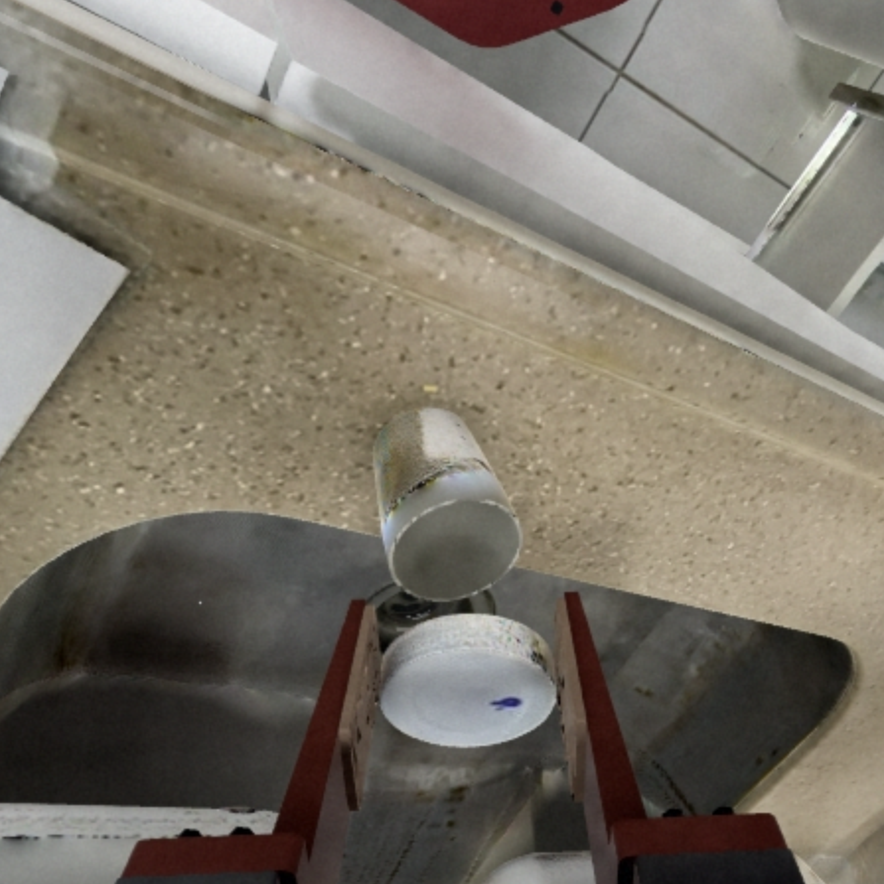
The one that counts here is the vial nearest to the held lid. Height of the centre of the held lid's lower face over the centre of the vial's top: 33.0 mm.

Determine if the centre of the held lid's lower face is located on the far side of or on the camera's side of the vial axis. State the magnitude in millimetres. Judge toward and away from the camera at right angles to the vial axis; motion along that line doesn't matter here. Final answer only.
5.3 mm to the far side
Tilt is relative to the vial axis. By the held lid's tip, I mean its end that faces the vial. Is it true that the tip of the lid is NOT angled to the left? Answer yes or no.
yes
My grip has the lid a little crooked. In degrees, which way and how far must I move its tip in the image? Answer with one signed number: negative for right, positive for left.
14°
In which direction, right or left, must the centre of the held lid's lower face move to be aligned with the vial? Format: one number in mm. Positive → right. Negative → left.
6.4
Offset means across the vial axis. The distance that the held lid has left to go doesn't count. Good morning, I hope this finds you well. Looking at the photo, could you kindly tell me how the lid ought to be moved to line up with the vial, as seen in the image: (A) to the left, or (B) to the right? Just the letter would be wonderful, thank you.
B
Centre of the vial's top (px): (457, 552)
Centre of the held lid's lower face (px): (468, 666)
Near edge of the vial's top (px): (442, 503)
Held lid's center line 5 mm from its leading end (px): (468, 684)
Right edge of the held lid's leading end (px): (553, 655)
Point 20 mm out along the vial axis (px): (475, 605)
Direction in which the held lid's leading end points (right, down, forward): [-0.04, -0.61, 0.79]
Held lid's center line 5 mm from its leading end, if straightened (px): (473, 683)
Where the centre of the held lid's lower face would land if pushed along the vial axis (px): (440, 572)
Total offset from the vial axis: 8.3 mm
